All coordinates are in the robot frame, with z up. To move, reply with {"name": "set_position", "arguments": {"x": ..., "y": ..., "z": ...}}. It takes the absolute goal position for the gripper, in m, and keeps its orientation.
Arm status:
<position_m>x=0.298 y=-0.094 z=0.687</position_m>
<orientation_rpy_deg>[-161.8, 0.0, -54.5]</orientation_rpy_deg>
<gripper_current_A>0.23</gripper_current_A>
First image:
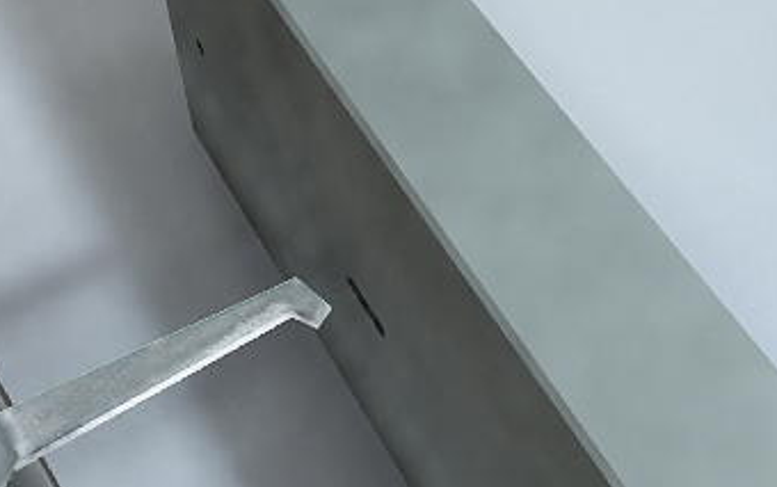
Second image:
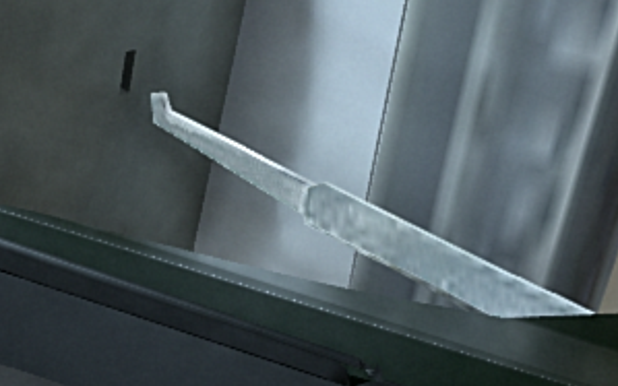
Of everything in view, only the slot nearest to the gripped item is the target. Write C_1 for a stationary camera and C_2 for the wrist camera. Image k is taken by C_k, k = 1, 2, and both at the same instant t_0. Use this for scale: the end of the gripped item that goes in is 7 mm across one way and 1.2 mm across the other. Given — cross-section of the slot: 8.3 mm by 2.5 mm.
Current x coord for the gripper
0.298 m
